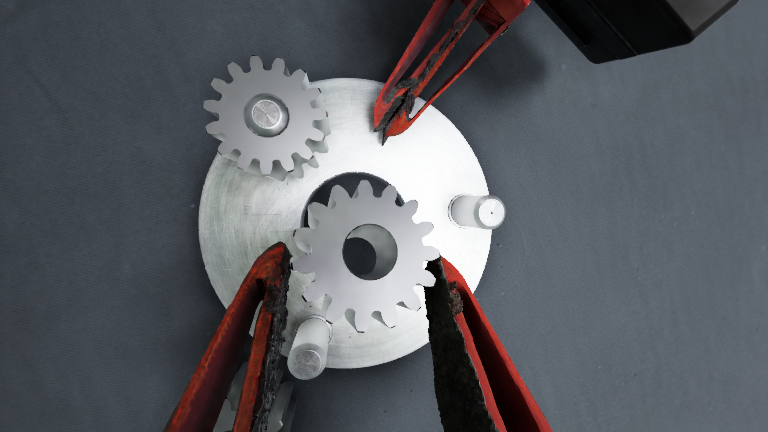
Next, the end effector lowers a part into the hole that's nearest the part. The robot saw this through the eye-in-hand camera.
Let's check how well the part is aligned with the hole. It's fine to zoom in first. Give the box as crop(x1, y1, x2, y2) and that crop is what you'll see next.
crop(220, 140, 470, 390)
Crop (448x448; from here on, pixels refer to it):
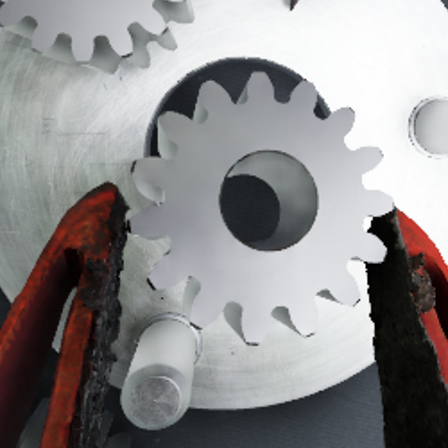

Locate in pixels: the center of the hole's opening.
x=245, y=154

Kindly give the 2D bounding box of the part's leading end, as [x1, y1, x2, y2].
[135, 110, 340, 319]

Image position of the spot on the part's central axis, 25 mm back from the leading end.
x=269, y=199

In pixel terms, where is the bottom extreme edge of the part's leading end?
x=249, y=320

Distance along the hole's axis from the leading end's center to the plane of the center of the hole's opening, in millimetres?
Can't tell exactly from nearly end-on: about 27 to 41 mm. A look from the side would settle it.

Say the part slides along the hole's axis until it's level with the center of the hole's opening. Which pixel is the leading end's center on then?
x=238, y=189

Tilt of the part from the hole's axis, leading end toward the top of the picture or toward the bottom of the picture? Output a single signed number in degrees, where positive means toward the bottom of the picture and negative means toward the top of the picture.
15

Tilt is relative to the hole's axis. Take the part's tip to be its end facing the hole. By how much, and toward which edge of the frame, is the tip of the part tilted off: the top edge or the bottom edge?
15° toward the bottom edge

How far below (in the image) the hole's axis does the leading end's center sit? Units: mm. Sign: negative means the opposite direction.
9

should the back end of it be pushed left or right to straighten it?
left

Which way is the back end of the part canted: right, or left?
It's canted right.

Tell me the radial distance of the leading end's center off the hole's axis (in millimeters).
9 mm
